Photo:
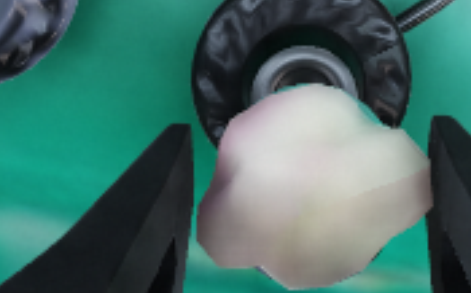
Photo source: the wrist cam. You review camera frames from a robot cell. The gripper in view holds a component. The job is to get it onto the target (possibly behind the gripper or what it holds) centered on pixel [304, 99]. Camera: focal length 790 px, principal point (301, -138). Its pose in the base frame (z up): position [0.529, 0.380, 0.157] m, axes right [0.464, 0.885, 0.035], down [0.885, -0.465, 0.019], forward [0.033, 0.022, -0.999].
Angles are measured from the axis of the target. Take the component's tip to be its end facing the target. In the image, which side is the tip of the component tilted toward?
Right
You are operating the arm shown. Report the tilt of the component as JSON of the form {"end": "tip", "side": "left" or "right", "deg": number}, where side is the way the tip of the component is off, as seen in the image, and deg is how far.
{"end": "tip", "side": "right", "deg": 3}
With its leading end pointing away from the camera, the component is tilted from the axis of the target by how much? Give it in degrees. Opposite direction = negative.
4
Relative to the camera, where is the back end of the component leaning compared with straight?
Toward the camera
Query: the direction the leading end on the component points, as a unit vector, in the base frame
[0.08, 0.03, -1.00]
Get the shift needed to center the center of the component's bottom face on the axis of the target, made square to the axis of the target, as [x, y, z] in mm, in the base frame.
[-3.6, 1.9, 0.0]
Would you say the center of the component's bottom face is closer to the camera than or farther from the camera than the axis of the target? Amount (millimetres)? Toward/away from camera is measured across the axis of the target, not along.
farther, 4.0 mm
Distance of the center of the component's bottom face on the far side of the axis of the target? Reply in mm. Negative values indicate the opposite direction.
4.0
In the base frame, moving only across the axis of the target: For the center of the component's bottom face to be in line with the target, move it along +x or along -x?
-x
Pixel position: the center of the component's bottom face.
(309, 171)
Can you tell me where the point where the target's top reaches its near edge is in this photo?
(297, 45)
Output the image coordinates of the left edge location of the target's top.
(249, 106)
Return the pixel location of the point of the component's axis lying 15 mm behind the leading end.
(307, 214)
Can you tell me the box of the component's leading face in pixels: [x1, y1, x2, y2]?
[223, 83, 396, 259]
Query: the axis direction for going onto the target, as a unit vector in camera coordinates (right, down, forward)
[-0.03, -0.02, 1.00]
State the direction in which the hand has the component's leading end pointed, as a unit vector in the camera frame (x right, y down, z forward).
[0.03, 0.04, 1.00]
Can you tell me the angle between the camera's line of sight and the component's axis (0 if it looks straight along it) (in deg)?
19°
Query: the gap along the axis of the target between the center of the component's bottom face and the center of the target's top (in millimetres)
19.8 mm
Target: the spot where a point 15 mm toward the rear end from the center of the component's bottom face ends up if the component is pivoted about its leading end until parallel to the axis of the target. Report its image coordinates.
(315, 220)
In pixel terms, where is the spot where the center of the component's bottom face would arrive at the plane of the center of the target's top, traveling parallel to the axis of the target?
(304, 123)
